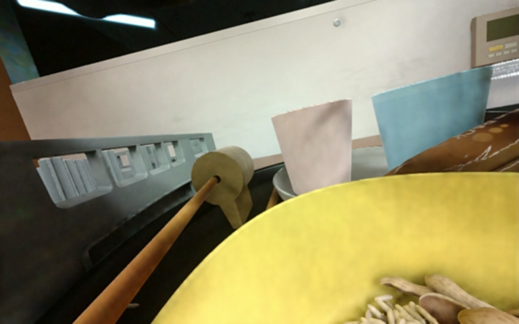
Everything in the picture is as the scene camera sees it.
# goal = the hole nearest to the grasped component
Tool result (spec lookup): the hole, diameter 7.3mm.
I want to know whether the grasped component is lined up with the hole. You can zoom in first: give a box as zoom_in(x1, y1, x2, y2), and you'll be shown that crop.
zoom_in(160, 130, 260, 230)
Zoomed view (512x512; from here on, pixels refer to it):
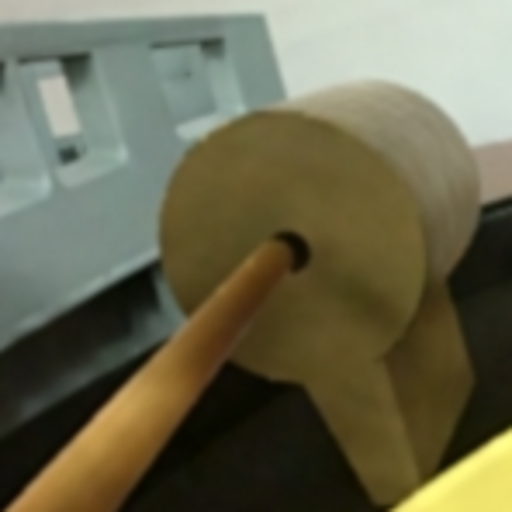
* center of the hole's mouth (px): (288, 252)
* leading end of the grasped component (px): (277, 255)
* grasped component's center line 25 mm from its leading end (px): (221, 322)
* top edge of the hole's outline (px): (287, 230)
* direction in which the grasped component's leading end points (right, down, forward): [0.03, -0.24, 0.97]
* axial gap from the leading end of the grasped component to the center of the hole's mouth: 6.7 mm
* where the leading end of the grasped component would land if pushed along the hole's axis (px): (294, 242)
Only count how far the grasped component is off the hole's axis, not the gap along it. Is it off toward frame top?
Yes
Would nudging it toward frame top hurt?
Yes
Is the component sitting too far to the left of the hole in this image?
No
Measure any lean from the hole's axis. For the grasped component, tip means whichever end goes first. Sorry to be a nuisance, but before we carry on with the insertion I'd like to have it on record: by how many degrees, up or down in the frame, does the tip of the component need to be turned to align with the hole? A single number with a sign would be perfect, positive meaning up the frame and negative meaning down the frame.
-2°
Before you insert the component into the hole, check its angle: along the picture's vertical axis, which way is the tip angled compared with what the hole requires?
Up
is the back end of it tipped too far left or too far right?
right
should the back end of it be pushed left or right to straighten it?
left
